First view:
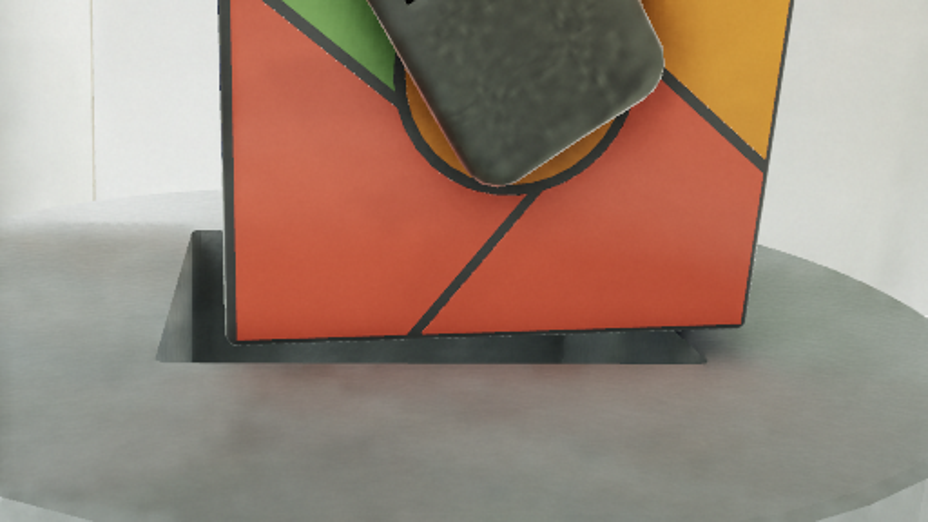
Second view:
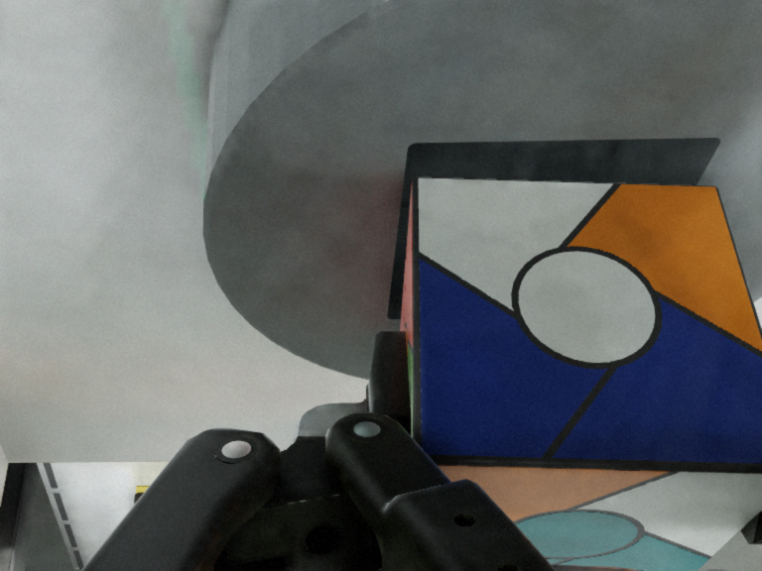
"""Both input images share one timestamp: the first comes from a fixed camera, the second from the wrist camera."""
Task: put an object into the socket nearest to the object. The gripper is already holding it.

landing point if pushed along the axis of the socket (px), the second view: (534, 254)
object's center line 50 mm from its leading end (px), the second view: (565, 496)
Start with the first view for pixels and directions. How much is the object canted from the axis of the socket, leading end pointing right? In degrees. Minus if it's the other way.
+1
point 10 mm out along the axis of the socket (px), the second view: (543, 278)
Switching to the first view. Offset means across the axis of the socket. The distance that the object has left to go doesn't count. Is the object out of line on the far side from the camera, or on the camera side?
On the far side from the camera, 2 mm.
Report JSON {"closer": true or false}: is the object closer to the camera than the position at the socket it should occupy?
{"closer": false}
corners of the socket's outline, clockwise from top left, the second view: (408, 143), (723, 137), (626, 310), (386, 319)
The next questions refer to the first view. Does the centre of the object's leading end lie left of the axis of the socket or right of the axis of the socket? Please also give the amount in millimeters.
right, 5 mm
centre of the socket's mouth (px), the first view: (410, 286)
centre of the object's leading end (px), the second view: (538, 272)
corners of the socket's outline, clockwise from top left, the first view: (192, 229), (571, 238), (711, 364), (153, 363)
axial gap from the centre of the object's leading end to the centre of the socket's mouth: 5 mm
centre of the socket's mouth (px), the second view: (534, 239)
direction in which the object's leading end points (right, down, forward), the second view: [0.02, -0.80, 0.59]
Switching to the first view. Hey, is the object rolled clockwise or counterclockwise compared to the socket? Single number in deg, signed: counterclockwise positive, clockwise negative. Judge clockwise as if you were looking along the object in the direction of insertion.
+2
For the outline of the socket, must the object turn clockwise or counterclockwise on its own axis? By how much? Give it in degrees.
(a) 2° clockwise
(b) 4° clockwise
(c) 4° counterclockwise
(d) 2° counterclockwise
a
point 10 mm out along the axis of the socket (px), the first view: (414, 211)
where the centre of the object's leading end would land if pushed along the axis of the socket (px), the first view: (448, 284)
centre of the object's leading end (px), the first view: (450, 248)
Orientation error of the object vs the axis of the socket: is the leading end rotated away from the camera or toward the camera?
away
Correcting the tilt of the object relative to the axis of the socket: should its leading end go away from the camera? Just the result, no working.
no
